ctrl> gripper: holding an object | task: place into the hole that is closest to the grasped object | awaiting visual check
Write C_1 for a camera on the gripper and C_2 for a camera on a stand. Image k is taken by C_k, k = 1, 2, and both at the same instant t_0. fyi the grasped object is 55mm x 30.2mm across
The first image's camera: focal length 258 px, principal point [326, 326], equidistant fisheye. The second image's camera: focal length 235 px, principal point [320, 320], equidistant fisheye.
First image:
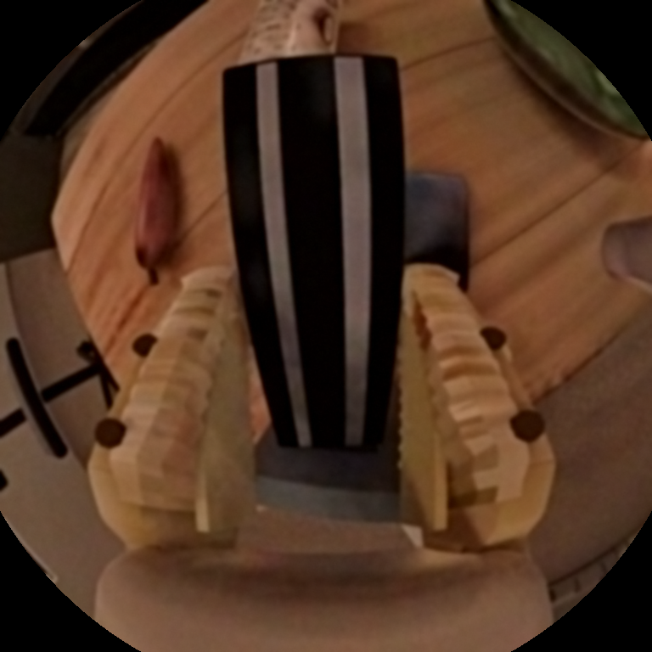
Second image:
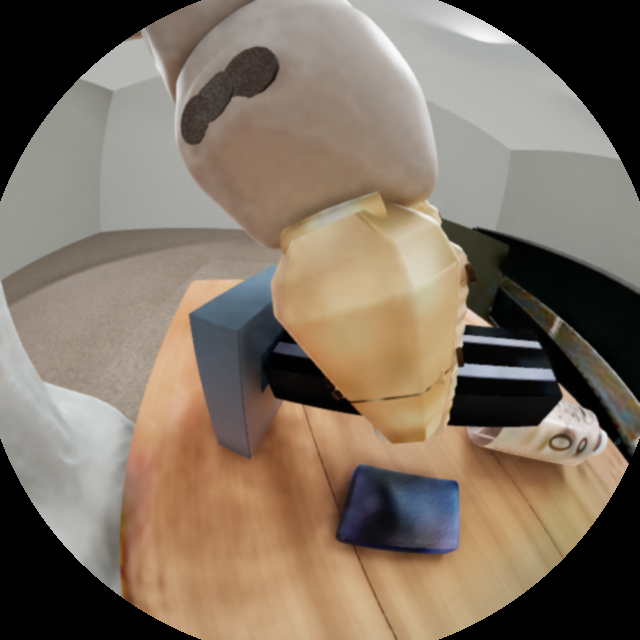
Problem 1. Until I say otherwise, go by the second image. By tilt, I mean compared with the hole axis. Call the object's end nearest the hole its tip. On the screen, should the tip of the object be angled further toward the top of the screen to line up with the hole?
Yes
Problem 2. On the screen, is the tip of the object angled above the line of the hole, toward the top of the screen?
No
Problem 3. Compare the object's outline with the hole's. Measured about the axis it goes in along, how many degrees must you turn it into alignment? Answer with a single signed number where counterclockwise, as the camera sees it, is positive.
-11 degrees
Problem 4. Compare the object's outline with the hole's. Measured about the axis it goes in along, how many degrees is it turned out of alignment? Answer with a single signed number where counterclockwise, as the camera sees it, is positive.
+11 degrees
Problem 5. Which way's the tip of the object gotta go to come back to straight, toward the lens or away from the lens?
Toward
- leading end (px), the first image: [330, 427]
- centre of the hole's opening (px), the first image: [330, 432]
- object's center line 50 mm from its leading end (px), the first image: [326, 354]
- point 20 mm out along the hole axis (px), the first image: [328, 403]
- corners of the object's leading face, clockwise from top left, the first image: [285, 409], [375, 405], [382, 445], [278, 448]
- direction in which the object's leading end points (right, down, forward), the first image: [0.05, 0.88, 0.47]
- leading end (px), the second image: [286, 351]
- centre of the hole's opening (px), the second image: [281, 349]
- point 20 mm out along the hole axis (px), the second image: [310, 358]
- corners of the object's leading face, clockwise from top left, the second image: [298, 308], [304, 340], [273, 398], [259, 366]
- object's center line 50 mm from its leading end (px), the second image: [364, 362]
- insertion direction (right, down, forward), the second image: [-0.95, -0.26, 0.16]
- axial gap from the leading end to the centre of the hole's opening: 3.7 mm
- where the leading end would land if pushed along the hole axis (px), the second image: [280, 349]
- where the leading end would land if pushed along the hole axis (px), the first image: [330, 432]
